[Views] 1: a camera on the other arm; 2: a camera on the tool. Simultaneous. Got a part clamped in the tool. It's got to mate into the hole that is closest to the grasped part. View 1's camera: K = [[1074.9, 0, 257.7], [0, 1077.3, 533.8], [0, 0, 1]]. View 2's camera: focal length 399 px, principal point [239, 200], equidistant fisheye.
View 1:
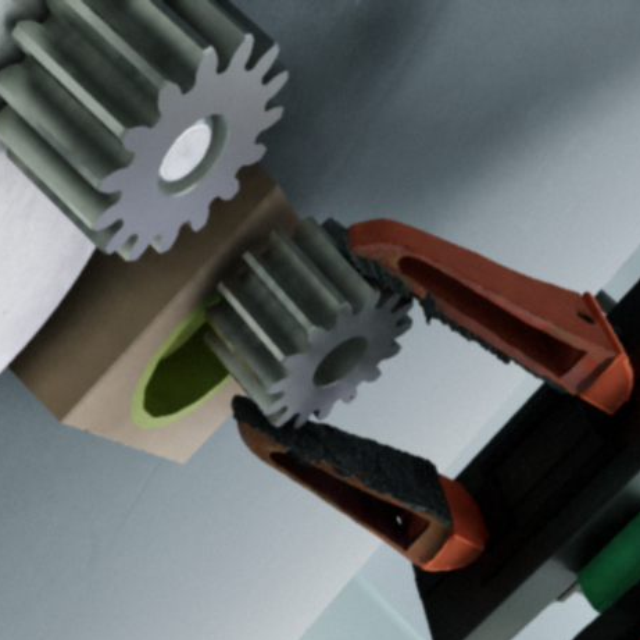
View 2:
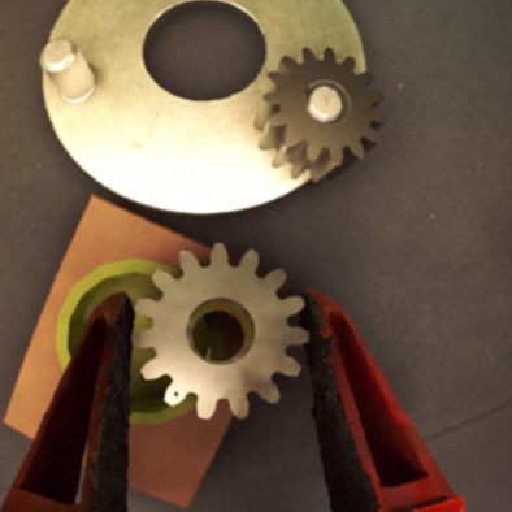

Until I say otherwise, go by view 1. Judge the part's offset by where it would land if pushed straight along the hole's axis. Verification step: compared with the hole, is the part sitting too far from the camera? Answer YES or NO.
NO

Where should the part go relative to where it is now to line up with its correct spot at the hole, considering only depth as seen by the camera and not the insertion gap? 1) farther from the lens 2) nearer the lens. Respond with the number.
1

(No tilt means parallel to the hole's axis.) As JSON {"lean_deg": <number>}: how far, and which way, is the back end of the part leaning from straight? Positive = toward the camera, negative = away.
{"lean_deg": 10.6}

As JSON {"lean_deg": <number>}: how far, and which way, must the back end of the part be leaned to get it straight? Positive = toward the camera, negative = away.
{"lean_deg": -10.6}

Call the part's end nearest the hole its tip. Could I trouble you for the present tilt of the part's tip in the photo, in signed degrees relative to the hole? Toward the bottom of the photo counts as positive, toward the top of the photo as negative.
-4.8°

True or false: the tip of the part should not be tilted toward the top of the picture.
True

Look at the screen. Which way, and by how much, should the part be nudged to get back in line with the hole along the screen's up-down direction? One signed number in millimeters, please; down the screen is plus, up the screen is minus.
+21.3 mm

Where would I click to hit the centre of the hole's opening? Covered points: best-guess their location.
[211, 349]

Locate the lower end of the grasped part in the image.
[276, 289]

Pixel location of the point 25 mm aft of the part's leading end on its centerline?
[340, 362]

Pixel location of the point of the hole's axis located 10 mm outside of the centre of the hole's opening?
[238, 376]

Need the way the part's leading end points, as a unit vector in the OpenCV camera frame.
[-0.57, -0.74, 0.36]

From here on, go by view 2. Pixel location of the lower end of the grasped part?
[218, 336]

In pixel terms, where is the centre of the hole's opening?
[136, 344]

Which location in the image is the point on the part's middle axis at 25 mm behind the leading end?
[220, 331]

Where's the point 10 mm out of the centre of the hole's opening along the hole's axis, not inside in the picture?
[130, 350]

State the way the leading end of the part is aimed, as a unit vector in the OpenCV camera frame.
[-0.07, 0.38, 0.92]

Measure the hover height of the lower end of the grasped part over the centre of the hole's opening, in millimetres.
6.8 mm

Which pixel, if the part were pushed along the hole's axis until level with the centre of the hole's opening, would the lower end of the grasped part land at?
[217, 332]

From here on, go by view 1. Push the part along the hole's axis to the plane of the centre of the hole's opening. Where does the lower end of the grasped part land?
[257, 270]

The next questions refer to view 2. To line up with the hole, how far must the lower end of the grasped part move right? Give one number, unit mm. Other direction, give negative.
-25.2

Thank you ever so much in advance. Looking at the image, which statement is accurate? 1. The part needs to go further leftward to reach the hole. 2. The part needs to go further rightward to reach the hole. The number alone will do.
1

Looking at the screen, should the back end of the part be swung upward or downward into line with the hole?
downward

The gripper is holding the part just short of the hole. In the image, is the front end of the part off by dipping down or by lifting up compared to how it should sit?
down
